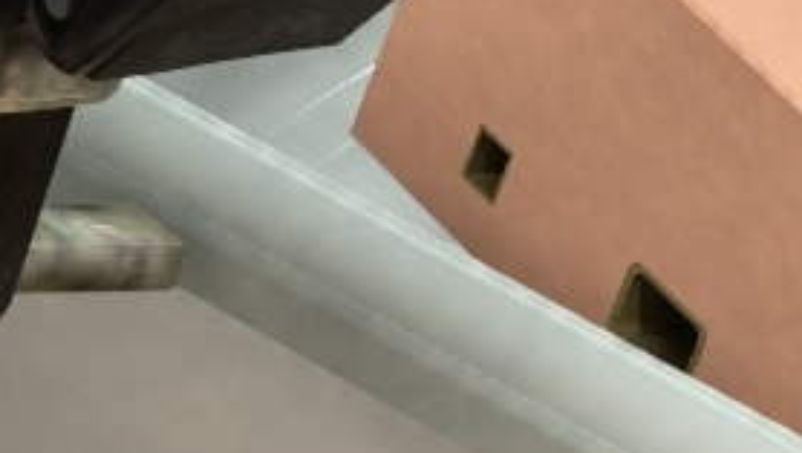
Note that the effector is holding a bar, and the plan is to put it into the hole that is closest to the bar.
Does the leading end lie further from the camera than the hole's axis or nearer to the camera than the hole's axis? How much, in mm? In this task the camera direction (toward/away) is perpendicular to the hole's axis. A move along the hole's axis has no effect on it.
Nearer, 4.5 mm
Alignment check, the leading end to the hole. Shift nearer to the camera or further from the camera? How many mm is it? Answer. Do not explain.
Further, 4.5 mm
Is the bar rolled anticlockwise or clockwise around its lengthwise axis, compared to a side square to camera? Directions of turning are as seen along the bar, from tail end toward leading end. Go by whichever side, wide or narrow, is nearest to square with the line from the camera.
Clockwise
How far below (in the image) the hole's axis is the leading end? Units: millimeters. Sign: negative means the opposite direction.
-7.9
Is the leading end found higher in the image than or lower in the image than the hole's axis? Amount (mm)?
Higher, 7.9 mm
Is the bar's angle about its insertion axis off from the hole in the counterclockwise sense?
Yes.
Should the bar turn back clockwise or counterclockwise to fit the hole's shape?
clockwise
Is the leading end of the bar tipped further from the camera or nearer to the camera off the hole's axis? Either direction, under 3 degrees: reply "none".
none
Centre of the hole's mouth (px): (656, 332)
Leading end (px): (156, 246)
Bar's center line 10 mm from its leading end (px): (62, 248)
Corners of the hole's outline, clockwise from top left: (636, 268), (701, 332), (675, 396), (611, 332)
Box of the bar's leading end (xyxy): [122, 199, 189, 293]
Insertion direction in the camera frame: [0.76, 0.04, 0.64]
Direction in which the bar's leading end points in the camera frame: [0.77, 0.02, 0.64]
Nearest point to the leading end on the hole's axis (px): (126, 335)
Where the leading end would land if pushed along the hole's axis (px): (686, 248)
